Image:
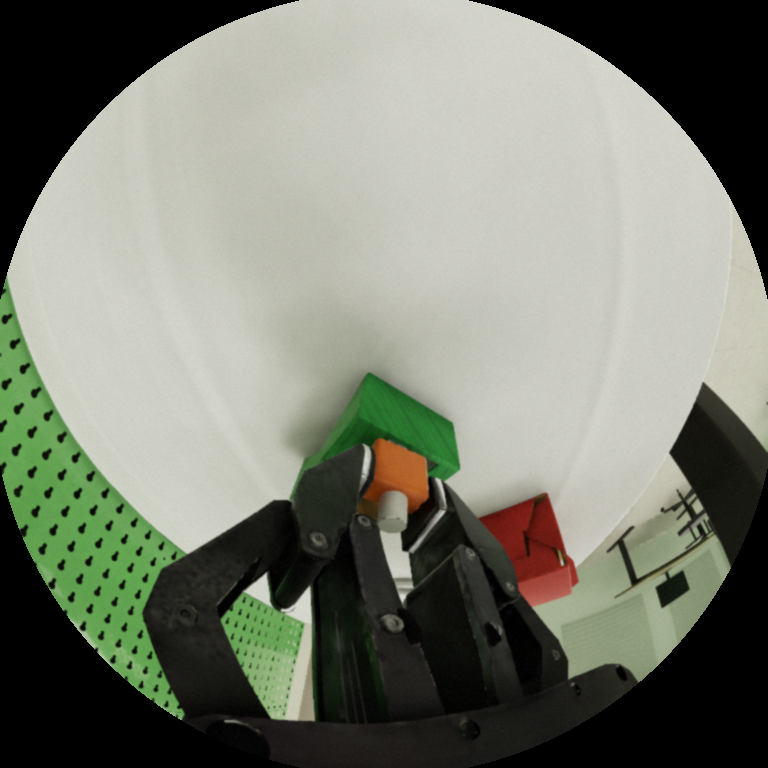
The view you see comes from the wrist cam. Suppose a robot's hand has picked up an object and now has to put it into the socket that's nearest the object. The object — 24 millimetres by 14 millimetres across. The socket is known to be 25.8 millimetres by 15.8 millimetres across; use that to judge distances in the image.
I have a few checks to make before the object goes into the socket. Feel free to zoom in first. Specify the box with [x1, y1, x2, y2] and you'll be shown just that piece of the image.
[280, 350, 470, 540]
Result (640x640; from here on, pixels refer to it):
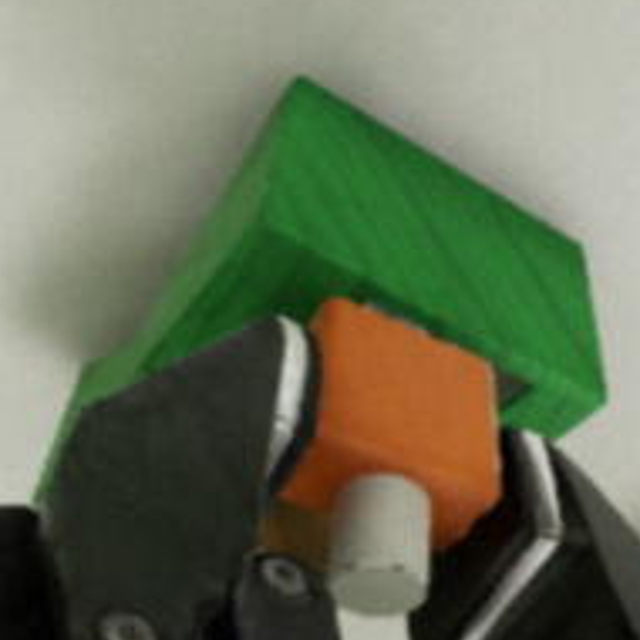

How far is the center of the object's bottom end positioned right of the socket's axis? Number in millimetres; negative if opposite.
-4

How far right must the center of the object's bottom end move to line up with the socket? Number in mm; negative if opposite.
4

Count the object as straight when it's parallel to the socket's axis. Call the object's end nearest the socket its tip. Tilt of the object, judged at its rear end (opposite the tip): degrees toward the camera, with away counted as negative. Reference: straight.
6.4°

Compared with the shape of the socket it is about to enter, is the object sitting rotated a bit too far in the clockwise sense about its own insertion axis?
No

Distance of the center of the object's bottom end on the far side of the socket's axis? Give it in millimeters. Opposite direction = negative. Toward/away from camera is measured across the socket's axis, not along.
-8

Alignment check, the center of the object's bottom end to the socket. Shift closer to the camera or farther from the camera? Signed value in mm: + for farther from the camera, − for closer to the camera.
8

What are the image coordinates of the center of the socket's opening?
(417,380)

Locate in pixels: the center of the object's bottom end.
(391,357)

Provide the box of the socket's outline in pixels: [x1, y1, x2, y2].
[302, 303, 531, 444]

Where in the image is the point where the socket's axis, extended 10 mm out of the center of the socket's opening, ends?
(414,438)

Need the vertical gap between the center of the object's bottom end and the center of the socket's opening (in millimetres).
3

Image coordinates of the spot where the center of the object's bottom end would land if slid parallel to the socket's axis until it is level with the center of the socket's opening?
(392,339)

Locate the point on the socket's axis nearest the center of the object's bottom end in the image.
(416,398)

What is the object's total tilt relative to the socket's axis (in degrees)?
6.5
